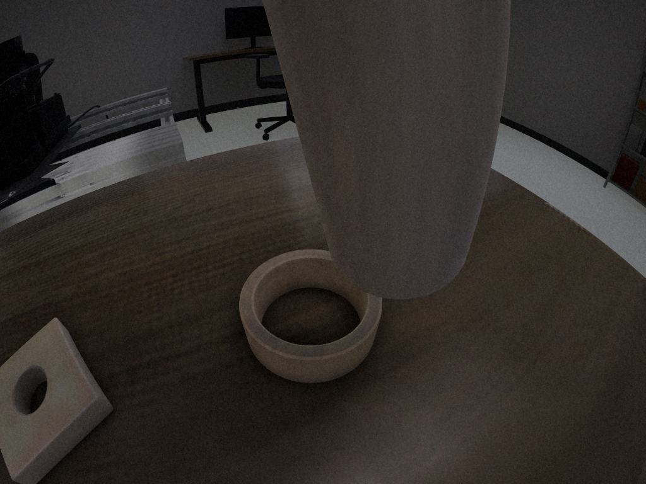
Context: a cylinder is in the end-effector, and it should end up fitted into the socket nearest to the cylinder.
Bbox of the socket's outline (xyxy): [252, 255, 368, 344]

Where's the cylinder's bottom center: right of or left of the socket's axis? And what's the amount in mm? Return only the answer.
Right, 19.5 mm

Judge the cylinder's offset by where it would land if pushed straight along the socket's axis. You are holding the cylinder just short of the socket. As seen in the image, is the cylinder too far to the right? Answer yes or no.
Yes
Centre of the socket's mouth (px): [310, 294]
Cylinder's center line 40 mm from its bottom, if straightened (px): [432, 30]

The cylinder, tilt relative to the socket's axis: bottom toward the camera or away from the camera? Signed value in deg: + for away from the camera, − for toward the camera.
12

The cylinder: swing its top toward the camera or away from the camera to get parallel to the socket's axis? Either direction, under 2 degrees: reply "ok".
Away

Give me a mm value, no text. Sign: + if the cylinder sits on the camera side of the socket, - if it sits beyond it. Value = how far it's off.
4.6

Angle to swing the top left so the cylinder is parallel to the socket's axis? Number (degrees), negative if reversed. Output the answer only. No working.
-10
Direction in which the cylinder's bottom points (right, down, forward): [0.18, 0.64, 0.75]
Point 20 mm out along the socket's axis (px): [309, 239]
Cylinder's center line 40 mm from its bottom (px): [391, 30]
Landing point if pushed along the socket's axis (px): [379, 315]
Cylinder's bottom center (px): [398, 237]
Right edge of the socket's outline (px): [368, 301]
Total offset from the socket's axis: 20.0 mm
